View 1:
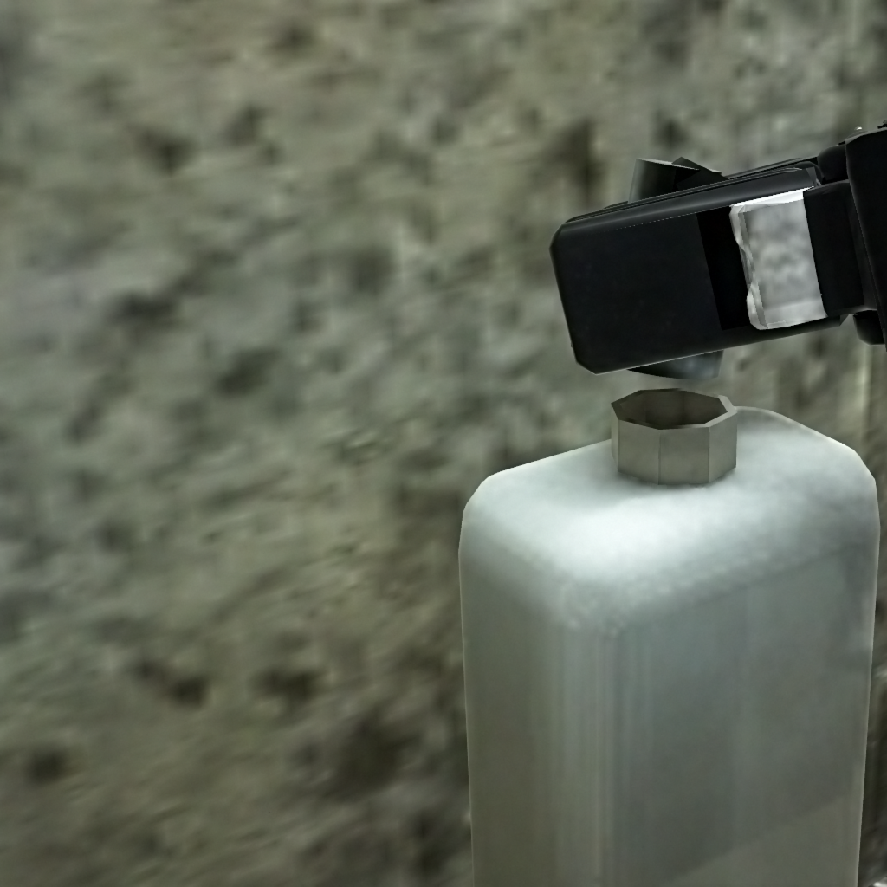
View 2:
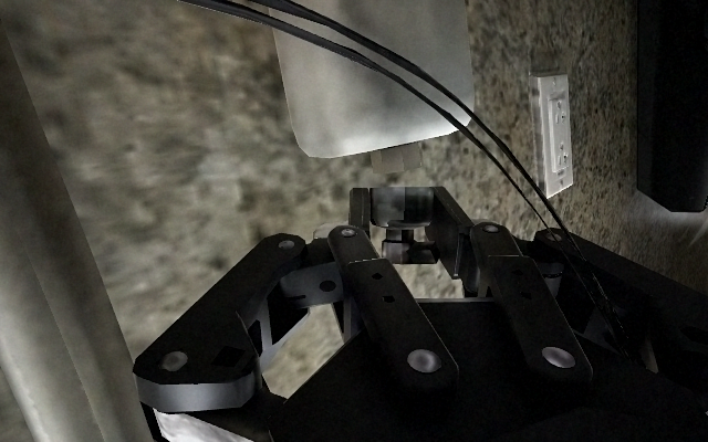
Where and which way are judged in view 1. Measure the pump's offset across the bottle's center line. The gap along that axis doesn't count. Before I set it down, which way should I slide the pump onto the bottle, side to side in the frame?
Right
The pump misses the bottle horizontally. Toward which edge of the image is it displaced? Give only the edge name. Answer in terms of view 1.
left
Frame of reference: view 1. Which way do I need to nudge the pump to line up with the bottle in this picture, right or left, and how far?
Right, 4.6 mm
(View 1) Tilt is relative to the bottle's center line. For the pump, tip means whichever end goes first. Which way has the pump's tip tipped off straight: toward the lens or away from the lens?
Toward the lens, by 10°.
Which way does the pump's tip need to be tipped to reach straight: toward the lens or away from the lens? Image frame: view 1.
Away from the lens, by 10°.
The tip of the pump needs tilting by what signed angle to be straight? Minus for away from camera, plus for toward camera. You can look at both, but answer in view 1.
-10°
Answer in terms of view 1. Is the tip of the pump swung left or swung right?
It's swung left.
